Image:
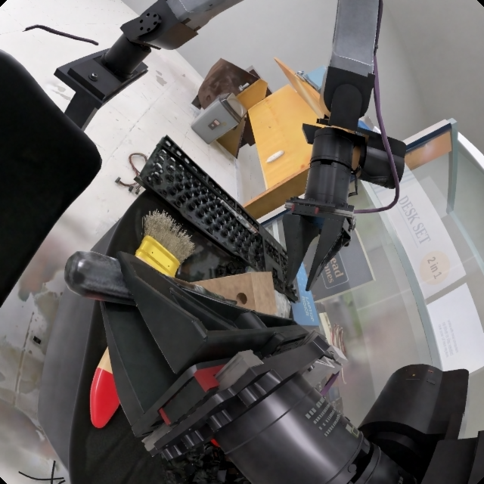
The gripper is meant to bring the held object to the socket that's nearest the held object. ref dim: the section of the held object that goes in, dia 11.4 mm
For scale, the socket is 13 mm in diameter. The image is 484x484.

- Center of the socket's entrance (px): (241, 299)
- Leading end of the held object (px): (235, 302)
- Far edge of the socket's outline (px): (236, 300)
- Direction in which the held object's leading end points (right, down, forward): [0.52, 0.29, 0.80]
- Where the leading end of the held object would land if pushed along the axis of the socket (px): (242, 301)
